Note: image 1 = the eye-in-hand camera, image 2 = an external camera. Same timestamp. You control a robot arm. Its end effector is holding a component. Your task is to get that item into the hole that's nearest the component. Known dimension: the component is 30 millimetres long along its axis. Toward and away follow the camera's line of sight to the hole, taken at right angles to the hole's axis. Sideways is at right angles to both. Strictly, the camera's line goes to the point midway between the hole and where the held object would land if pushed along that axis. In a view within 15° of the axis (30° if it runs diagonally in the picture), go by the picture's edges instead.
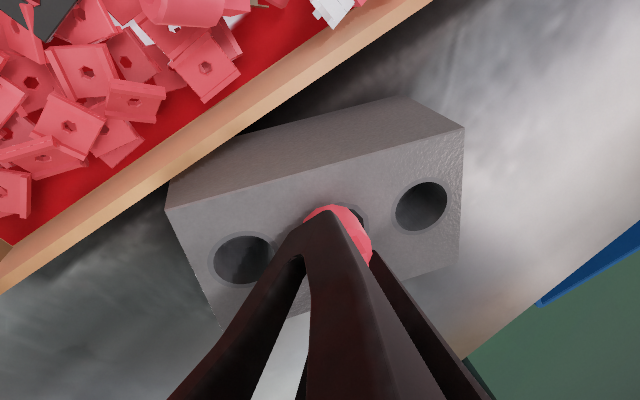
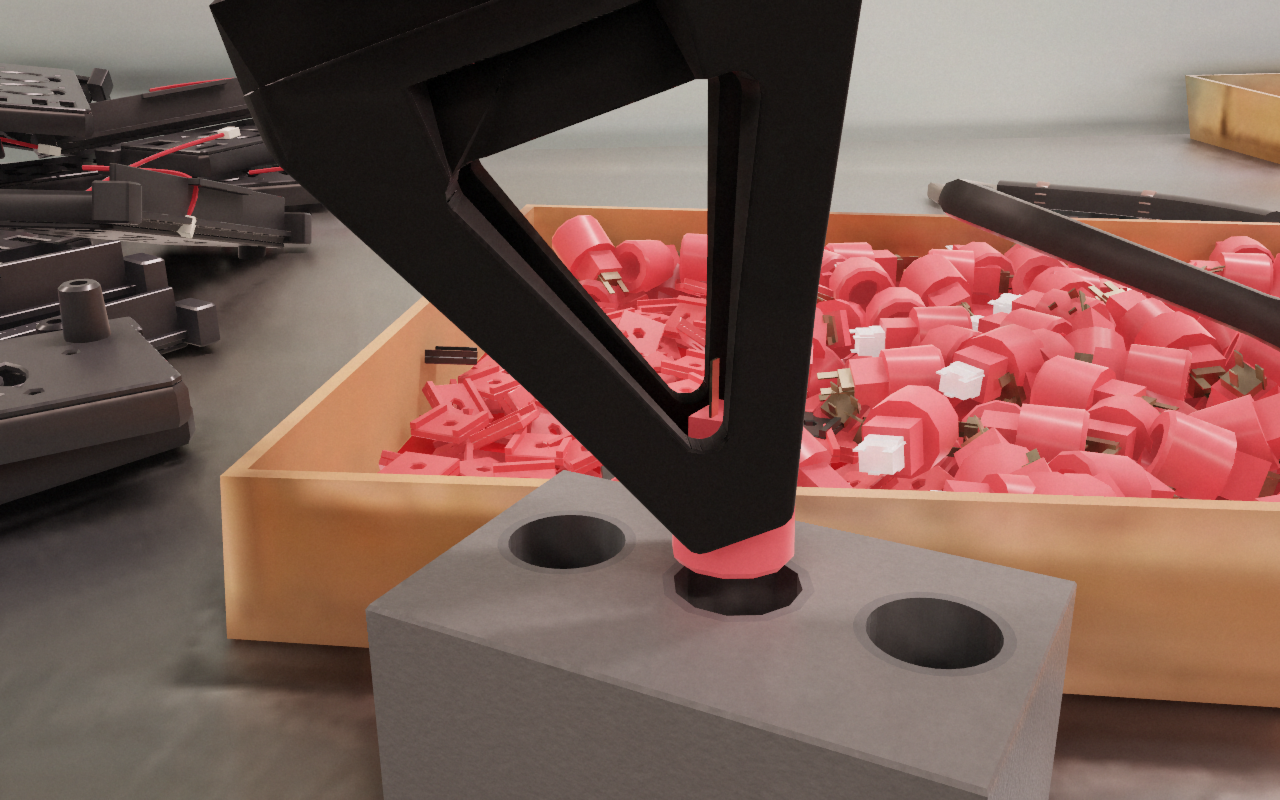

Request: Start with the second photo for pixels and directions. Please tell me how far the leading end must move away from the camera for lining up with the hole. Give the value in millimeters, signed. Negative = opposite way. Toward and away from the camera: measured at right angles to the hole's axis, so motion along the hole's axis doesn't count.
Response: -4
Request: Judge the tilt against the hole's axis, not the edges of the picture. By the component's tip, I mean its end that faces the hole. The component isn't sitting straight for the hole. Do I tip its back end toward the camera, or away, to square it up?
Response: Toward
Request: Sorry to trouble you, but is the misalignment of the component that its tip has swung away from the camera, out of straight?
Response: No
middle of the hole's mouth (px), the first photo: (336, 233)
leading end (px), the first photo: (328, 229)
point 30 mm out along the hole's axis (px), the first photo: (374, 305)
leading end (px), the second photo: (732, 556)
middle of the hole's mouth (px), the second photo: (737, 582)
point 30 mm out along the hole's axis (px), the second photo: (742, 382)
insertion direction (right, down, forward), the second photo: [0.01, 0.93, 0.36]
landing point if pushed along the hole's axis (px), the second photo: (732, 568)
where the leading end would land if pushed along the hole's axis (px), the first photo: (326, 226)
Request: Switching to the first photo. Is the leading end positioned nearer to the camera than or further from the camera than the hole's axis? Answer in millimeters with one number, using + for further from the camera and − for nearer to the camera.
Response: -4
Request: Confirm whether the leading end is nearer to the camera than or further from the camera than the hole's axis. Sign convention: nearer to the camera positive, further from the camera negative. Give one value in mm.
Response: +4
